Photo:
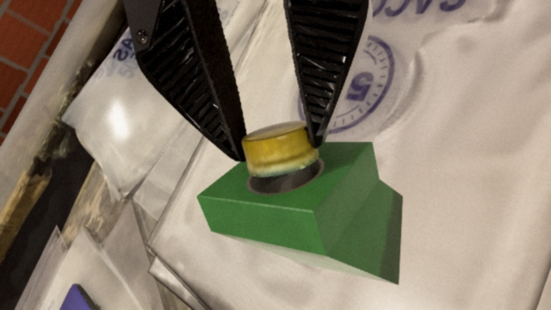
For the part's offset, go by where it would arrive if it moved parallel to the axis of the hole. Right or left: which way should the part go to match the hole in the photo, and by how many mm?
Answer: Left, 1 mm

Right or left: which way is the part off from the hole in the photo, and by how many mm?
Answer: Right, 1 mm

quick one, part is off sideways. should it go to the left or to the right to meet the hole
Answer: to the left

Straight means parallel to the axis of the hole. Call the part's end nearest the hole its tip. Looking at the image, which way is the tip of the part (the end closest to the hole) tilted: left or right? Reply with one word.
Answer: left

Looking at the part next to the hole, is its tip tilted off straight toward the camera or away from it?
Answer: Its tip is tilted off toward the camera.

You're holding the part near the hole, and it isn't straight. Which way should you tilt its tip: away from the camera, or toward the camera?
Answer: away

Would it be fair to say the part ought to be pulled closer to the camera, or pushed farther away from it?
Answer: pulled

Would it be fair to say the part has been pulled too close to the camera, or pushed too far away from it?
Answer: pushed
